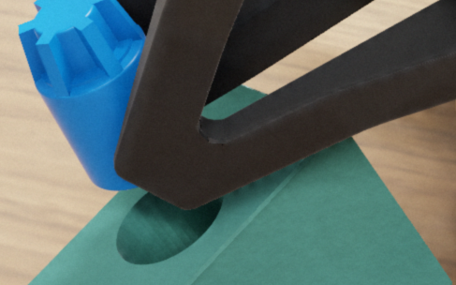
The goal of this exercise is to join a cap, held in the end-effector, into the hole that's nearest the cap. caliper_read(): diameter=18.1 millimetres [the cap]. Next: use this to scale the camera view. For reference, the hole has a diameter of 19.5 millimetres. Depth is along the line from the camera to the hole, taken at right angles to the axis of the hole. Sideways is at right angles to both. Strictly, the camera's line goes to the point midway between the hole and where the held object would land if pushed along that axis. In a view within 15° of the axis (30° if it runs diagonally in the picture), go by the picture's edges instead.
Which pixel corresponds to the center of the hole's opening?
[169, 217]

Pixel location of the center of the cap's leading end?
[141, 152]

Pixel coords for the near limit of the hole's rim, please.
[190, 245]

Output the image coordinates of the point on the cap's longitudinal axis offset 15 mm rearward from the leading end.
[101, 79]

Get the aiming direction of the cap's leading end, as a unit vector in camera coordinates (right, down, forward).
[0.37, 0.75, 0.55]

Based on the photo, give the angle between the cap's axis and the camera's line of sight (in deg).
57

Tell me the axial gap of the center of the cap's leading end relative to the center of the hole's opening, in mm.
12.9

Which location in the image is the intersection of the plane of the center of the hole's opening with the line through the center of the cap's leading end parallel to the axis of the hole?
[183, 208]

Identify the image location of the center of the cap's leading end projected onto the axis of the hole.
[127, 161]

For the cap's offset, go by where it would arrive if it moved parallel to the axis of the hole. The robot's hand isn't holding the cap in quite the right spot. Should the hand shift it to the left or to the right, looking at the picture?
It should shift it to the left.

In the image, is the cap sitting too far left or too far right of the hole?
Right

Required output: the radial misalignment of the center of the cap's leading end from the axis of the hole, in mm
2.6
